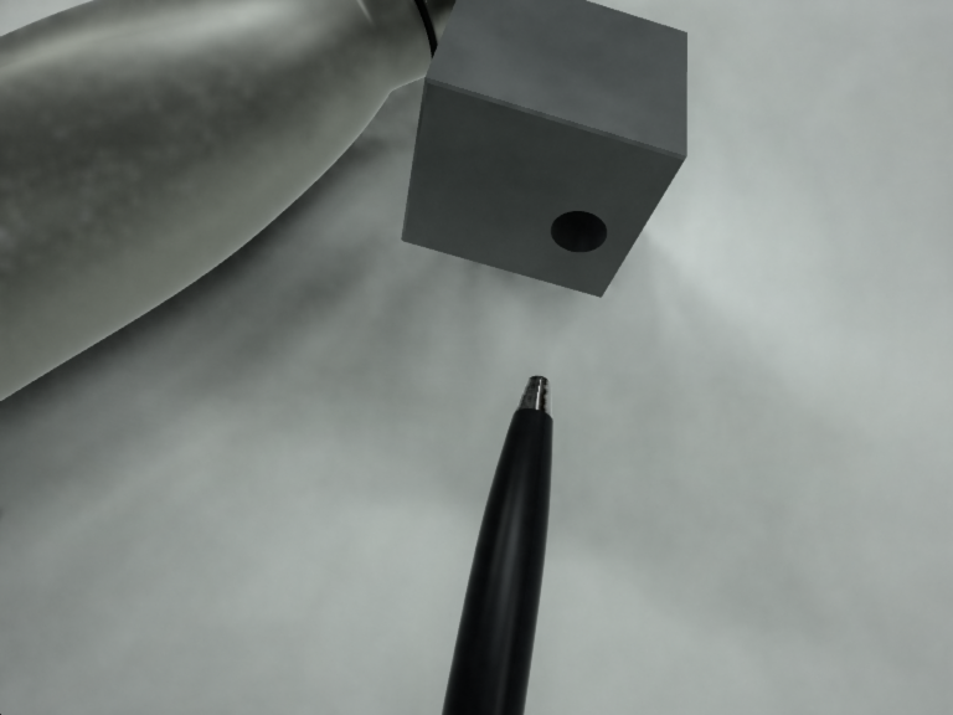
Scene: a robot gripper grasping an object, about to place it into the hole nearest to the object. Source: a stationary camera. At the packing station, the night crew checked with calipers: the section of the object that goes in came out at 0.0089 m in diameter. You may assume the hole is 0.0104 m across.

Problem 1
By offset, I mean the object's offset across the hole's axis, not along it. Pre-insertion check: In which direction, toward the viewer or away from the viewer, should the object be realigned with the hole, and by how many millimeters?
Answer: Away from the viewer, 4.1 mm
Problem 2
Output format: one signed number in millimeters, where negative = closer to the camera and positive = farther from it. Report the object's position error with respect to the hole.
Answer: -4.1
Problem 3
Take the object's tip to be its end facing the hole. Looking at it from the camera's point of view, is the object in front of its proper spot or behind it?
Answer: front
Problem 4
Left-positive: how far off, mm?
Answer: 2.9 mm
